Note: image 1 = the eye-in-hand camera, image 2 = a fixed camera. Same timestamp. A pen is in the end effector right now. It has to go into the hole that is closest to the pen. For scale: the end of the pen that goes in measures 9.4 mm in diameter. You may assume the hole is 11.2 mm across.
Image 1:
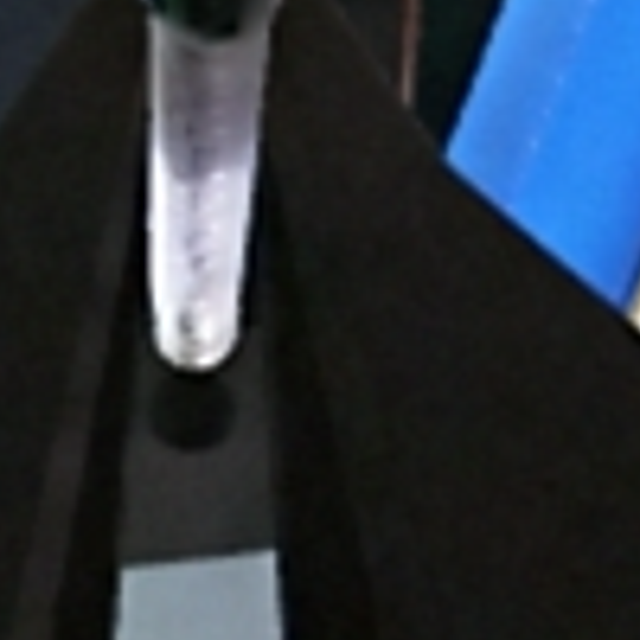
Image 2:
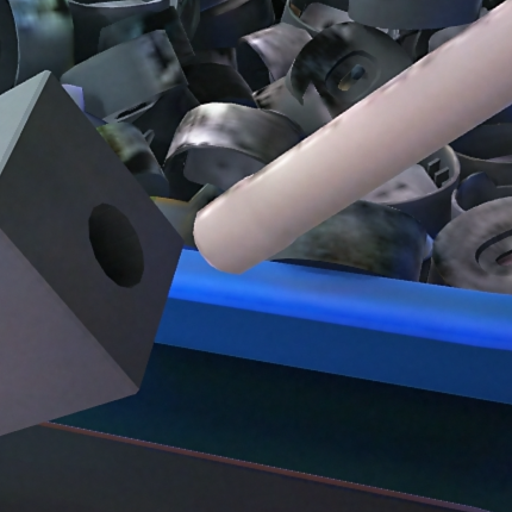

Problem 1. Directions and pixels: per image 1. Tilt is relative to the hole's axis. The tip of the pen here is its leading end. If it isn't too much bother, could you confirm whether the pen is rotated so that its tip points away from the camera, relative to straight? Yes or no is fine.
Yes
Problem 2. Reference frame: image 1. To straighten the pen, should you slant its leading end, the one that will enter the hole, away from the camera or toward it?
toward
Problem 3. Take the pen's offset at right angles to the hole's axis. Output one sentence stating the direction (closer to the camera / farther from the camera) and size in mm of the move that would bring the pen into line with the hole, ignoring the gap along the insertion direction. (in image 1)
Move it 5 mm closer to the camera.
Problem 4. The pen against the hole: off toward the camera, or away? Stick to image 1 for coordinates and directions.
away
